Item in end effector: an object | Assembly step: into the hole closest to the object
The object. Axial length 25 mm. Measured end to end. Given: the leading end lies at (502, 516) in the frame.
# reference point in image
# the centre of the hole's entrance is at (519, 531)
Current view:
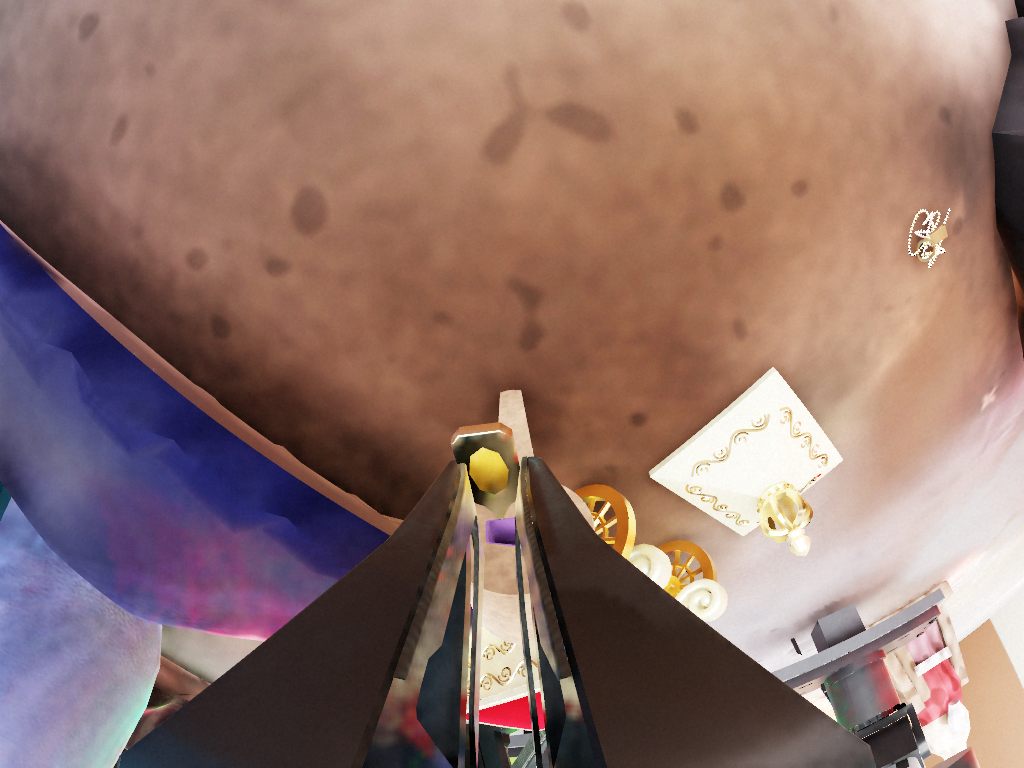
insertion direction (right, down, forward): [0.13, 0.81, 0.58]
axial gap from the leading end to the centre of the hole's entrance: 23.4 mm
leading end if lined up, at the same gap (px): (508, 474)
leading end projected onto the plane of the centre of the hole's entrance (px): (515, 569)
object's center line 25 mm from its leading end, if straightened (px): (482, 433)

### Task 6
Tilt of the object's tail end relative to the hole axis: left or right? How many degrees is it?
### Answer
left, 0.6 deg

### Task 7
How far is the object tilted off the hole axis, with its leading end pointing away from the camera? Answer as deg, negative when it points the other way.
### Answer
-4.3

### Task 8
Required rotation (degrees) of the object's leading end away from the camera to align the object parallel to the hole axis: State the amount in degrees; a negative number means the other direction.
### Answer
4.3

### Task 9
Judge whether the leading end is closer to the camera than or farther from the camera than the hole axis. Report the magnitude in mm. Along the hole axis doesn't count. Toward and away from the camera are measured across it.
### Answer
closer, 12.3 mm

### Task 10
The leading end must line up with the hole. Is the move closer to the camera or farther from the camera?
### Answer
farther
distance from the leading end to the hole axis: 12.8 mm
